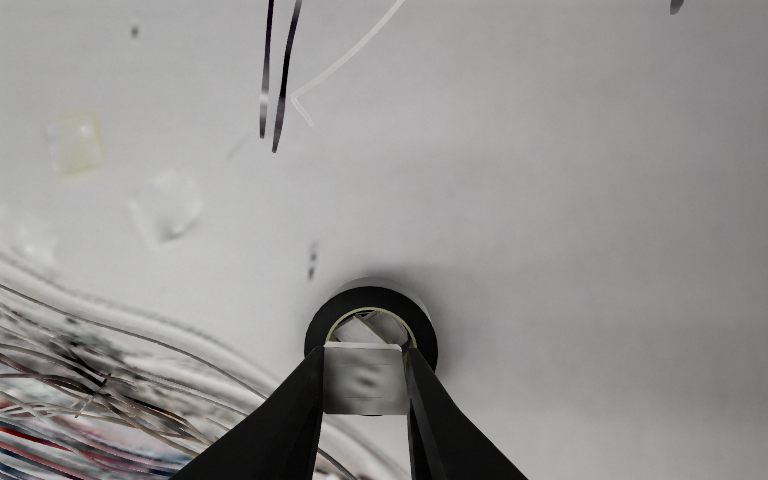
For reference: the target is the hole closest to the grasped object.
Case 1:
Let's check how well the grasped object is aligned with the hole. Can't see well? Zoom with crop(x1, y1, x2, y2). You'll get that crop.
crop(300, 240, 480, 420)
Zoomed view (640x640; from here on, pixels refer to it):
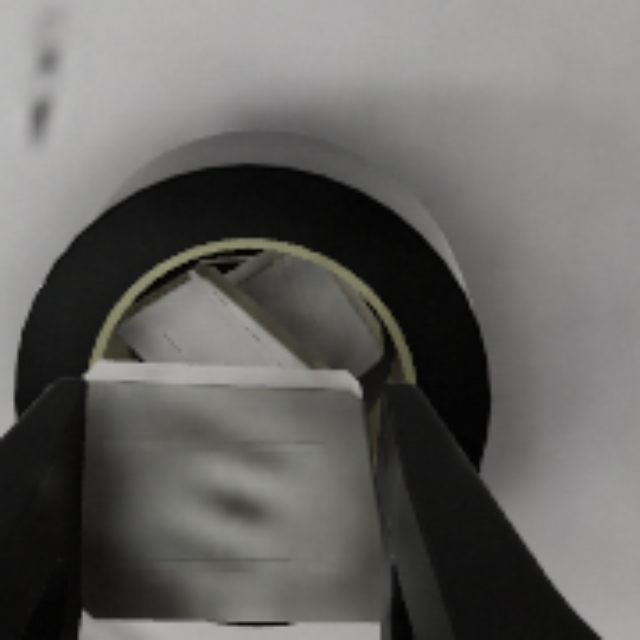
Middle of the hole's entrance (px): (251, 401)
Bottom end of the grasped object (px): (237, 472)
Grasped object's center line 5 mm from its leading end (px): (235, 488)
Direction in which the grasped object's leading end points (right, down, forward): [-0.01, 0.13, 0.99]
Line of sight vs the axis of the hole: 24.9°
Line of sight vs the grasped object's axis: 16.0°
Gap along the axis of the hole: 25.0 mm
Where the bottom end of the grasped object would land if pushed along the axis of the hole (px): (254, 365)
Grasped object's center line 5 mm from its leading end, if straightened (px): (233, 499)

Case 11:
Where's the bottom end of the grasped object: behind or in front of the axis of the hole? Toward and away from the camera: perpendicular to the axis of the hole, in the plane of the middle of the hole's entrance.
In front

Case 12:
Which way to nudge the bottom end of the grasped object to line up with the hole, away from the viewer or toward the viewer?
Away

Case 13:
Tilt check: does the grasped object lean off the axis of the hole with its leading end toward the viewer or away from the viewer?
Away

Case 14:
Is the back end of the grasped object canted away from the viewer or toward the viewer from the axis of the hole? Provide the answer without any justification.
Toward
